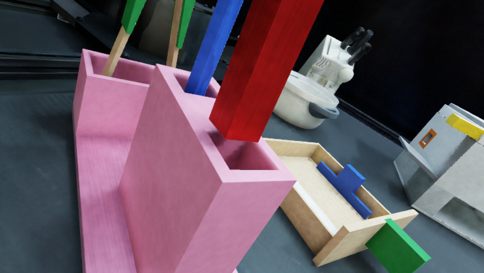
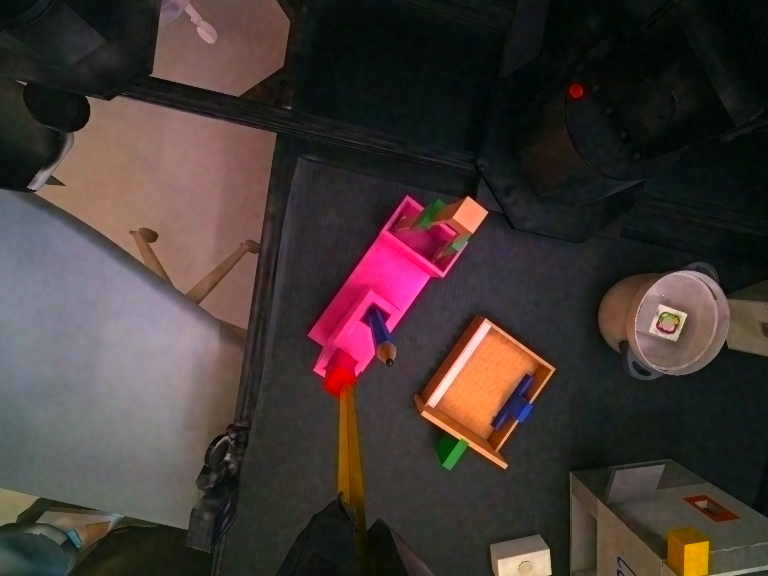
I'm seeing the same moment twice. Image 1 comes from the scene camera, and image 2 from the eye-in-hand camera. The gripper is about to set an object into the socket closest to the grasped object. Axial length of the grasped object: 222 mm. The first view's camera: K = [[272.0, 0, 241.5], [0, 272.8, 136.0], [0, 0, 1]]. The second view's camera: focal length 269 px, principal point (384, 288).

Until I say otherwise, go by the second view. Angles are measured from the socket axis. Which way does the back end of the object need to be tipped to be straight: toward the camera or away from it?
The back end needs to be tipped away from the camera.

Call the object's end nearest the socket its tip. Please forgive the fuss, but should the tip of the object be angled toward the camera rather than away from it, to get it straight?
Yes

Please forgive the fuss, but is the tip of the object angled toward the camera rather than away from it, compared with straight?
No

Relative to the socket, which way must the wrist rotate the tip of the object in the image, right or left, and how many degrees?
Right, 3 degrees

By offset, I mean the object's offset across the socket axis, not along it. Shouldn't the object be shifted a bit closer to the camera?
No

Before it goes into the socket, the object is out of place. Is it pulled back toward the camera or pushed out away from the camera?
Pulled back

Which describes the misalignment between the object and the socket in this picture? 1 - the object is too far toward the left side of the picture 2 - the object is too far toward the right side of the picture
1
